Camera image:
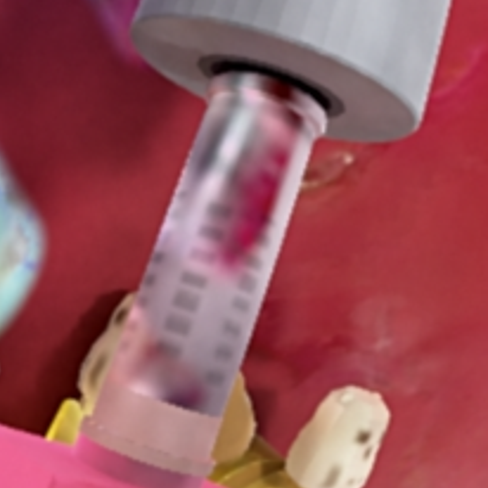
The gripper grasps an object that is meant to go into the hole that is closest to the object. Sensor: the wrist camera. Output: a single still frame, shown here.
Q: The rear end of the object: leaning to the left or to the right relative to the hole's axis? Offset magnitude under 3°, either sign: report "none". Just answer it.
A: none

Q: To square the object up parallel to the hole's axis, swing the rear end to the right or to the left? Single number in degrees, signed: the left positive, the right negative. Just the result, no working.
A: 0

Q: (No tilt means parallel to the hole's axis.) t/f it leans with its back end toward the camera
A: true

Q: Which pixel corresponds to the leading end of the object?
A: [268, 99]

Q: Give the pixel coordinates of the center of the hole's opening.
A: [270, 88]

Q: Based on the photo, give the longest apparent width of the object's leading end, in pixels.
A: 123 px

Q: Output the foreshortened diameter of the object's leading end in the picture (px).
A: 44 px

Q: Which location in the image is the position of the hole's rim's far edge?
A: [265, 103]

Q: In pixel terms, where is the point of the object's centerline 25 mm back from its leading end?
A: [225, 222]

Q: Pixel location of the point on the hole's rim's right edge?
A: [331, 108]

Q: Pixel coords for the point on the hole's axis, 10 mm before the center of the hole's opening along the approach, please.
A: [253, 137]

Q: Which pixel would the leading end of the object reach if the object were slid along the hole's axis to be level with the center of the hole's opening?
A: [271, 89]

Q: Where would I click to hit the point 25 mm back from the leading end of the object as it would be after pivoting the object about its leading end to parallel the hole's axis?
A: [225, 224]
